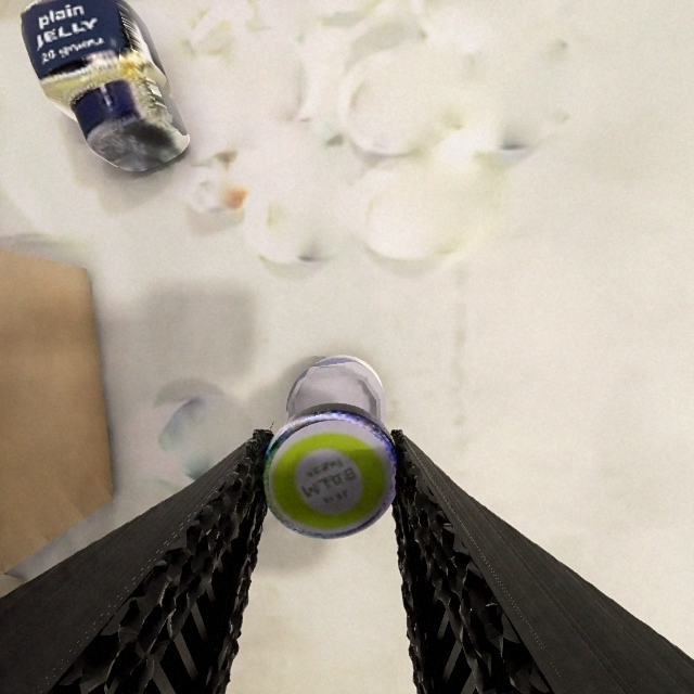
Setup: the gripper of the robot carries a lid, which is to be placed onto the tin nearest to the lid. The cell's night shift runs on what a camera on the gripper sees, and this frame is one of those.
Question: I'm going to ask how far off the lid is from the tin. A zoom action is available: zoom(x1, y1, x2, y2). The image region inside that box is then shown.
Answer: zoom(180, 370, 430, 620)
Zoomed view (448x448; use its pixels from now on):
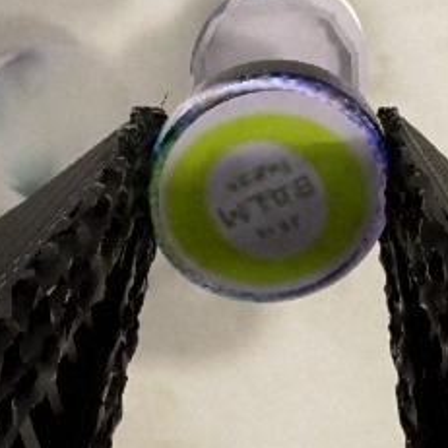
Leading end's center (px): x=270, y=172
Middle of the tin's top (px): x=275, y=78
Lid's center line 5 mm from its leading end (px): x=269, y=189
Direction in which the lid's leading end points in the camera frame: [-0.02, -0.17, 0.99]
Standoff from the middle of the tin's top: 0.0186 m
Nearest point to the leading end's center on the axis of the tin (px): x=262, y=109
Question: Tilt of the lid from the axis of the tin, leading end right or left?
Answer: Left
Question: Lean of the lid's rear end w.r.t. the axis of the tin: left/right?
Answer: Right
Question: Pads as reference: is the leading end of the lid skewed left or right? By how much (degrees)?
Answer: Left, 0.5 degrees
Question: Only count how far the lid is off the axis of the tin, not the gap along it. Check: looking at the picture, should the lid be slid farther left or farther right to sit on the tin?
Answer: Farther left
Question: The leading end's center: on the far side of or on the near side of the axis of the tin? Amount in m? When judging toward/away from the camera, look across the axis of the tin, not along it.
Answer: Far side, 0.0102 m
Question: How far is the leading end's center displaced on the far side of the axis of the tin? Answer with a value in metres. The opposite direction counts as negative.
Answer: +0.0102
